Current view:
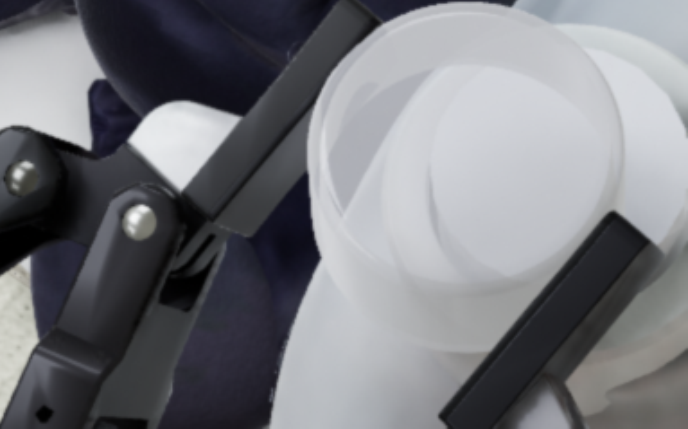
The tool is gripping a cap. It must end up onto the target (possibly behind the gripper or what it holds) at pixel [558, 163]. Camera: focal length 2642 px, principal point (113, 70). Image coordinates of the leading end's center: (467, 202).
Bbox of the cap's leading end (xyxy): [312, 59, 625, 352]
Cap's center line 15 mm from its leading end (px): (465, 169)
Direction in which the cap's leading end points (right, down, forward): [0.14, 0.36, 0.92]
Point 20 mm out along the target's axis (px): (551, 117)
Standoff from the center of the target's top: 20.6 mm
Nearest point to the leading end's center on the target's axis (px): (551, 115)
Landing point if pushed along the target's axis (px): (478, 246)
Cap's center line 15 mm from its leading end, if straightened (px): (458, 168)
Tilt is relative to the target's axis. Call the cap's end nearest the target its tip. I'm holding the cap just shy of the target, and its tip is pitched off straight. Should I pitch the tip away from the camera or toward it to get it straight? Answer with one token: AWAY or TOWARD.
TOWARD
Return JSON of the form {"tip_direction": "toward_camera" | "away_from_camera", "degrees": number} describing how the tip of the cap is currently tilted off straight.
{"tip_direction": "away_from_camera", "degrees": 2}
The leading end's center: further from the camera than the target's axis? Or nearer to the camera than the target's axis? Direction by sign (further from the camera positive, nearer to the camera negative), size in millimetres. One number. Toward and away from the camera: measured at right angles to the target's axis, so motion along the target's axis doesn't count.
-11.1
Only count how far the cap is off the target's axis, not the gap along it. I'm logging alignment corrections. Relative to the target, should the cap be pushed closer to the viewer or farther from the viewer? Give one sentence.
It should be pushed farther from the viewer.
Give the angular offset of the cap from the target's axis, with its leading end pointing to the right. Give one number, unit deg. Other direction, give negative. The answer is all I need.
-3
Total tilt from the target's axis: 4°
